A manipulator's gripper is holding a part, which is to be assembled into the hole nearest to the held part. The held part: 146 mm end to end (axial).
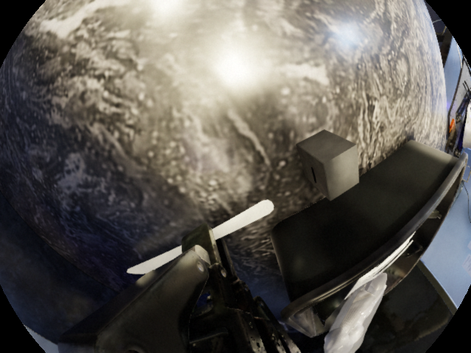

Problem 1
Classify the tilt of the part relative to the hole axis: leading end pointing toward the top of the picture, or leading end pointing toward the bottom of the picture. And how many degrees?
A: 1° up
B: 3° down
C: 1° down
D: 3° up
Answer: D

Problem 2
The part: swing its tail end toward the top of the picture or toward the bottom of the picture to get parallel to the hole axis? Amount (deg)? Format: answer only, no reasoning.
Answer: 3° up

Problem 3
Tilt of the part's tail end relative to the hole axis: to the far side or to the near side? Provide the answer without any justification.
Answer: far side

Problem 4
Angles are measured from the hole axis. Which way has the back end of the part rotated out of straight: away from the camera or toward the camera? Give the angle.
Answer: Away from the camera, 5°

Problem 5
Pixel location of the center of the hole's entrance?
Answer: [314, 175]

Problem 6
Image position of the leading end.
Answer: [272, 203]

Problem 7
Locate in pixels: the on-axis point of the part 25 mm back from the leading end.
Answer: [239, 222]

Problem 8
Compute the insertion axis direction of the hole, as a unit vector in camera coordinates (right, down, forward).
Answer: [0.89, -0.46, -0.07]

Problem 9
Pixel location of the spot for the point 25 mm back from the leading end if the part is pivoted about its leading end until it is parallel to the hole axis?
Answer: [238, 220]

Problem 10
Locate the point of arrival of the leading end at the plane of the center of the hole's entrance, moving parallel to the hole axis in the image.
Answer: [316, 179]
